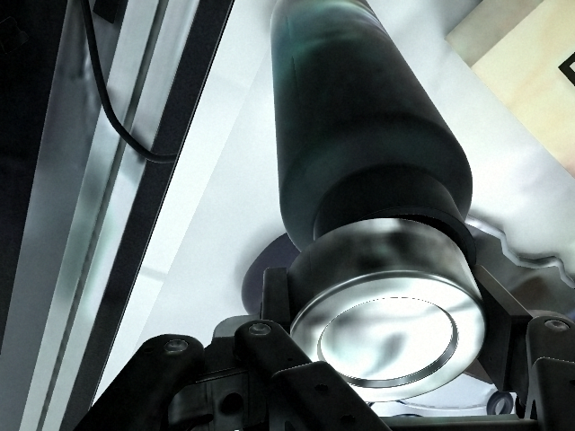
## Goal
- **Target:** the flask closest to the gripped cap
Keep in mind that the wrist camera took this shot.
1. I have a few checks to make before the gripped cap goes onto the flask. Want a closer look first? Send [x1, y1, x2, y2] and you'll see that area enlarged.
[220, 101, 550, 431]
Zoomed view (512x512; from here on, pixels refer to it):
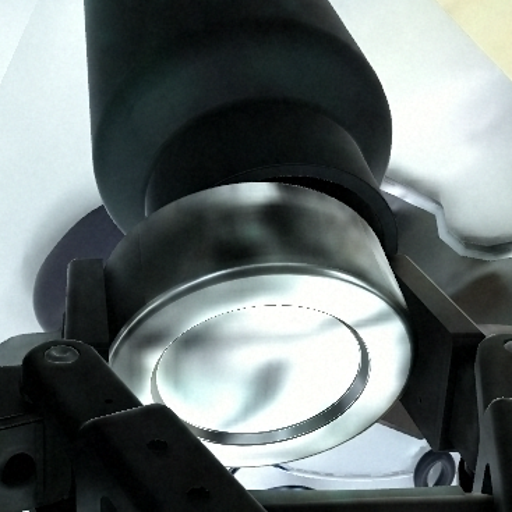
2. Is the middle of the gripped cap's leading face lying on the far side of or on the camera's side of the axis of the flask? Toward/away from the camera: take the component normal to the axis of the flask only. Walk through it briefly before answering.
Leading end at (240, 292), flask at (276, 264)
Gap along the axis ≈ 3.1 mm
Pushed straight on, it lands at (237, 281)
Its miss has a component of 7.3 px away from the camera
Scale that way ≈ 3.62 px/mm
Offset = 7.3 / 3.62 = 2.0 mm
Answer: Far side
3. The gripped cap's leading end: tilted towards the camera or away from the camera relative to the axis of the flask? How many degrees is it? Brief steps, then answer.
Leading end at (240, 292)
20 mm back along its center line: (257, 372)
If it were straight, that would be at (259, 369)
The difference has a component of 2.2 px away from the camera
At about 3.68 px/mm, that's 2.2 / 3.68 = 0.6 mm
Its tail end leans asin(0.6 / 20) = 2° that way, so its leading end points towards the camera
Answer: Towards, 2°
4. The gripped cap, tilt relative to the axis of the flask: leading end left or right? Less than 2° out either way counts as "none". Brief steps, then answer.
Leading end at (240, 292)
20 mm back along its center line: (257, 372)
If it were straight, that would be at (259, 369)
The difference has a component of 2.5 px left
At about 5.62 px/mm, that's 2.5 / 5.62 = 0.4 mm
Its tail end leans asin(0.4 / 20) = 1° that way, so its leading end points right
Answer: none
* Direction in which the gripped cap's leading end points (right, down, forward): [-0.03, -0.61, 0.79]
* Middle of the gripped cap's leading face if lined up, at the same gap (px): (279, 274)
